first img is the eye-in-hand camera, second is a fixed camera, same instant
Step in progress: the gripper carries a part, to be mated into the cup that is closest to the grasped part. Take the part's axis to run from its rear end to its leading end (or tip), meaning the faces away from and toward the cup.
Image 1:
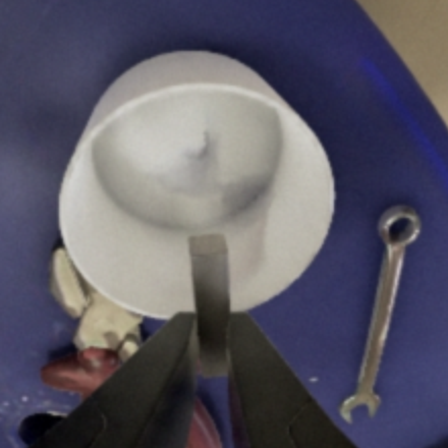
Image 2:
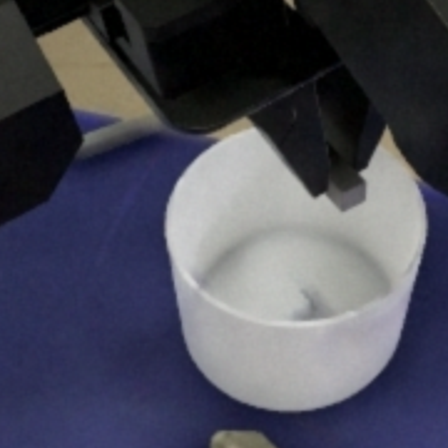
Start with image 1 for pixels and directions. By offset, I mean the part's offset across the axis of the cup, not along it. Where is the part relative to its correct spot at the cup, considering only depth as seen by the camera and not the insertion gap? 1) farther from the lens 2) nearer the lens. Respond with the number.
1
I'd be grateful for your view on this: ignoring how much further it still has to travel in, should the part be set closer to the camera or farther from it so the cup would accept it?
closer
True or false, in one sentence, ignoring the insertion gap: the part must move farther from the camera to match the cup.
False, it must not move farther from the camera.
